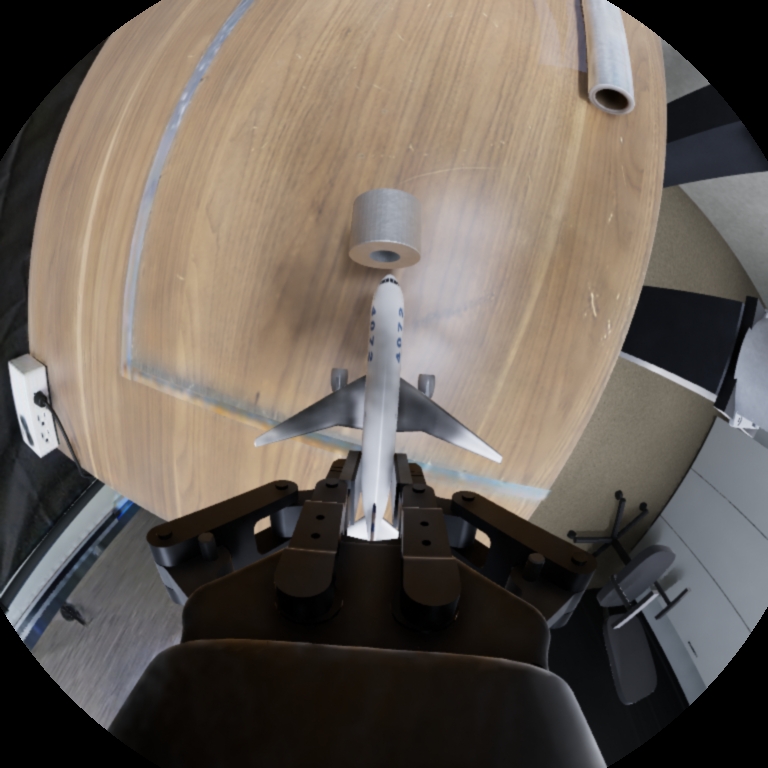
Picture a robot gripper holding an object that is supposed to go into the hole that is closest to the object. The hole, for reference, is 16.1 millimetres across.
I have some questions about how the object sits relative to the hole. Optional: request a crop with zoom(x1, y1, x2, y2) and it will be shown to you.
zoom(270, 210, 450, 390)
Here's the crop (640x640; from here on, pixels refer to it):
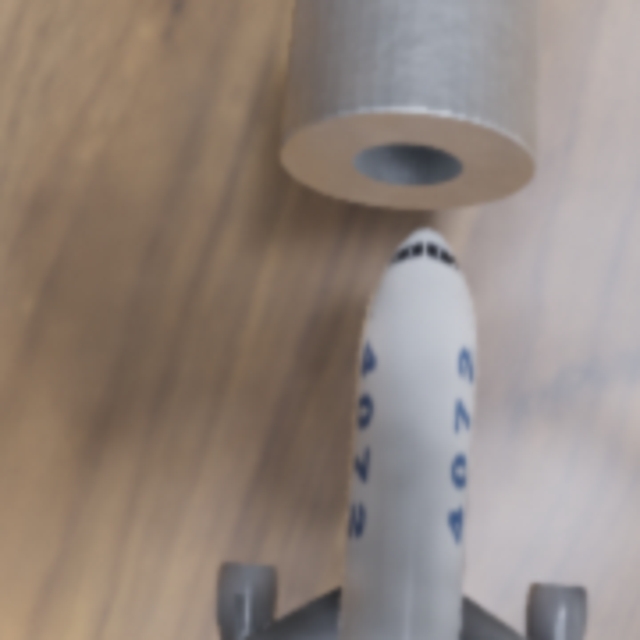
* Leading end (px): (426, 228)
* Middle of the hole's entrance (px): (407, 165)
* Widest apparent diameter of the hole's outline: 111 px
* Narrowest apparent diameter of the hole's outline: 42 px
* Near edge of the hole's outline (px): (408, 143)
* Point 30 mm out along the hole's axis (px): (395, 362)
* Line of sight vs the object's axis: 70°
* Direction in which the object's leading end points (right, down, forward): [0.07, -1.00, -0.01]
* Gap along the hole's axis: 10.0 mm
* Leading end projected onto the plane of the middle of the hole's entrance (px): (430, 165)
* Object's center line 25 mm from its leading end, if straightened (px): (417, 397)
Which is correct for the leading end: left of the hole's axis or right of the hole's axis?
Right
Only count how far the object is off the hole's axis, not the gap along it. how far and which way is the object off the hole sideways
3.2 mm right
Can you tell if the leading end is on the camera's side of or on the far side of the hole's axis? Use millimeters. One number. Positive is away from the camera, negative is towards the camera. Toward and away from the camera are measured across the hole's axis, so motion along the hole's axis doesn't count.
-0.7
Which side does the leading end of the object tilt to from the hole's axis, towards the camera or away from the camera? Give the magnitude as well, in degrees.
0°
